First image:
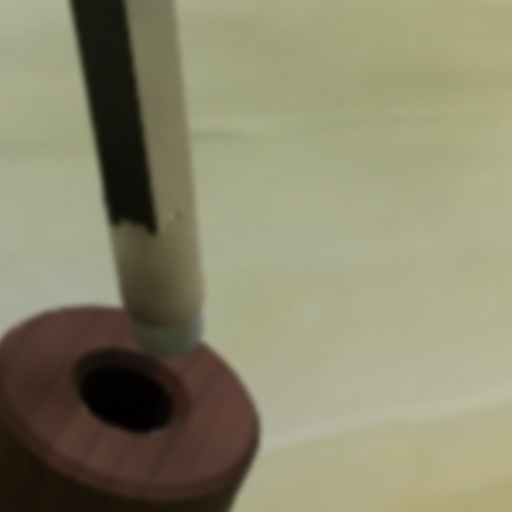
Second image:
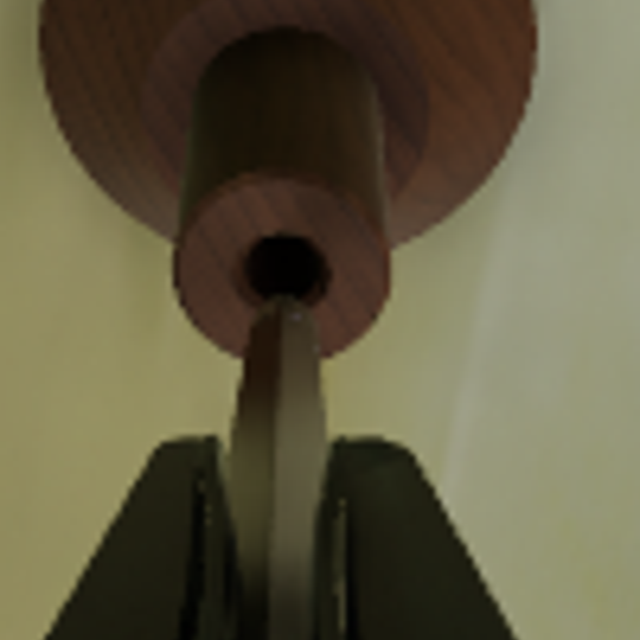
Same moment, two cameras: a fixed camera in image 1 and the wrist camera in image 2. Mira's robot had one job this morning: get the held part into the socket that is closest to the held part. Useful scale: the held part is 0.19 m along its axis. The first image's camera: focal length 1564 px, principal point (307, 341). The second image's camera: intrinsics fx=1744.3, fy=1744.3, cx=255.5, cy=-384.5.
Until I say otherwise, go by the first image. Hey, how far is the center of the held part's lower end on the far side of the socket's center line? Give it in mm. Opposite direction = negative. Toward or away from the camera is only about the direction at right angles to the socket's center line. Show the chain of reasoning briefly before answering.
The first image: leading end at (169, 334), socket at (130, 389)
The second image: leading end at (284, 325), socket at (281, 274)
Let g be the gap along the axis, d the offset away from the first image's camera, and s the offset to the right in the first image
s ≈ 1.4 mm
In the first image it looks 5.9 mm out along the axis: 0.78 g + 0.63 d = 5.9
In the second image it looks 0.4 mm across the axis (right is positive): 0.61 d - 0.8 s = 0.4
Solving: g = 5.6 mm, d = 2.5 mm
Answer: 2.5

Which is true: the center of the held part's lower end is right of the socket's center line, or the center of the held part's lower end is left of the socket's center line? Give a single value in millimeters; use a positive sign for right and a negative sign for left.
1.4

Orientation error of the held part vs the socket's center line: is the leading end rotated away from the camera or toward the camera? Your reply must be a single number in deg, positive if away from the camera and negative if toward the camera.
23

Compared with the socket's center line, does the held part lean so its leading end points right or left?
Right
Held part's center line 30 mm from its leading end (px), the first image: (136, 112)
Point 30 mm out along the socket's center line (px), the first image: (233, 119)
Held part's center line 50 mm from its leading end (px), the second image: (281, 398)
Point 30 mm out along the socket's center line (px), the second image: (277, 448)
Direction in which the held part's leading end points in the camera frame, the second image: [0.02, 0.27, 0.96]
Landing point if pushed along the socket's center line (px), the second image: (284, 296)
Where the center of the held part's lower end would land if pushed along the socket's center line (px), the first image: (151, 379)

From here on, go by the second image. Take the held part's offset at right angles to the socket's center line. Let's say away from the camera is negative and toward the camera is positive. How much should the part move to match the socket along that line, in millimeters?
+2.9 mm
